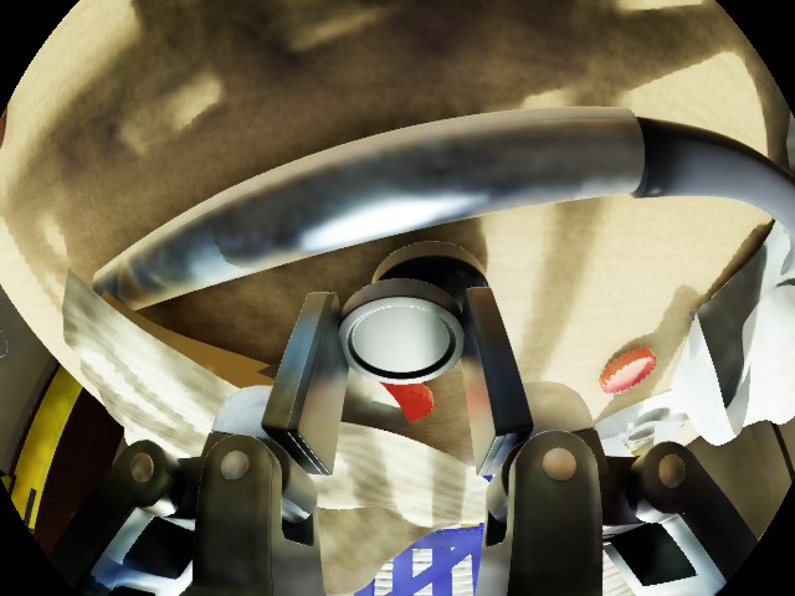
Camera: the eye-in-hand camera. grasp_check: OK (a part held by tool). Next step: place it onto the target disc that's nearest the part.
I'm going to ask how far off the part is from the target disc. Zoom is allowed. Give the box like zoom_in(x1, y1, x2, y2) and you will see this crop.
zoom_in(290, 160, 580, 450)
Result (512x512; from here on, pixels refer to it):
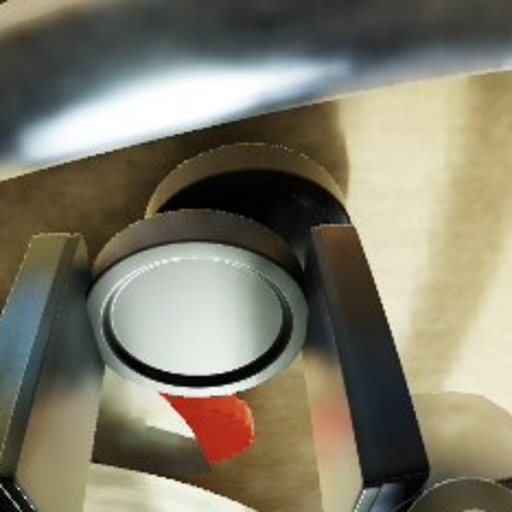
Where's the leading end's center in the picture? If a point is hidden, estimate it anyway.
[197, 297]
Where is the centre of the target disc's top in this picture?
[249, 258]
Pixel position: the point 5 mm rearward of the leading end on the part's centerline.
[196, 322]
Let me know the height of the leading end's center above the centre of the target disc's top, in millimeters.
4.4 mm
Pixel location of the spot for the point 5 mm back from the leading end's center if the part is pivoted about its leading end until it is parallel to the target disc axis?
[197, 324]
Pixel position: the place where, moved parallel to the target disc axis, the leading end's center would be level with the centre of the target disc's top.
[197, 276]
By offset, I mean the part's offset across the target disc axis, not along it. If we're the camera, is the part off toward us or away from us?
away from us
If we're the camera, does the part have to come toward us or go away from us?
toward us
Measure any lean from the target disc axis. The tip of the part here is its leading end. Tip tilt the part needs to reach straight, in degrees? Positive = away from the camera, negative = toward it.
-4°
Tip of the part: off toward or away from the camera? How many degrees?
Away, 4°
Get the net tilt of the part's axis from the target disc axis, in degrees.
4°
